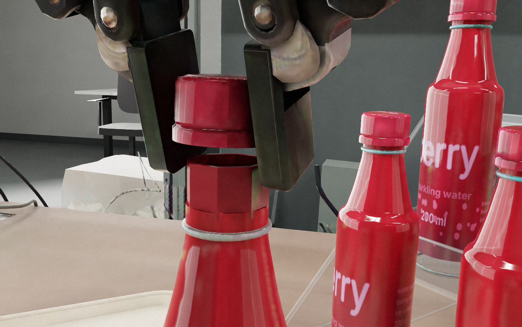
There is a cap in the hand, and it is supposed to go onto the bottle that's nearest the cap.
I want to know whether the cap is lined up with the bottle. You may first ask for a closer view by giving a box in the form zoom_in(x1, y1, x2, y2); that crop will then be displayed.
zoom_in(90, 20, 280, 210)
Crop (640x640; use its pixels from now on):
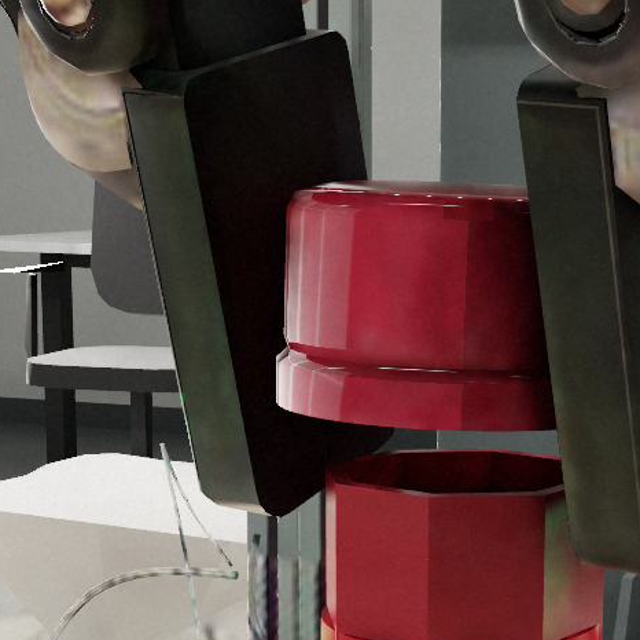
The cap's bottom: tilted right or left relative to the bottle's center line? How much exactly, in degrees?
left, 1 degree
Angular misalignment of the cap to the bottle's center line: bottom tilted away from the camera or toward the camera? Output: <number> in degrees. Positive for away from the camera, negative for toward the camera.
0
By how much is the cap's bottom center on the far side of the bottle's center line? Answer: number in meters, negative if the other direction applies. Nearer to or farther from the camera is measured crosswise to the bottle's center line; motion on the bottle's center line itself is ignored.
-0.0015
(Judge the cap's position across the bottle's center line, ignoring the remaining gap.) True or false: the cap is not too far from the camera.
True
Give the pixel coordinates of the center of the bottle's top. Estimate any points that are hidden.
[464, 470]
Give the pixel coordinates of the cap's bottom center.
[454, 405]
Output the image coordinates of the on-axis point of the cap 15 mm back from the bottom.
[460, 221]
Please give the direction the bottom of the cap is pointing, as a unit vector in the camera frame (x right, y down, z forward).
[-0.04, 0.98, 0.17]
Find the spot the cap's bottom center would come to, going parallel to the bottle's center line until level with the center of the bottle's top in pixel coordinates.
[454, 474]
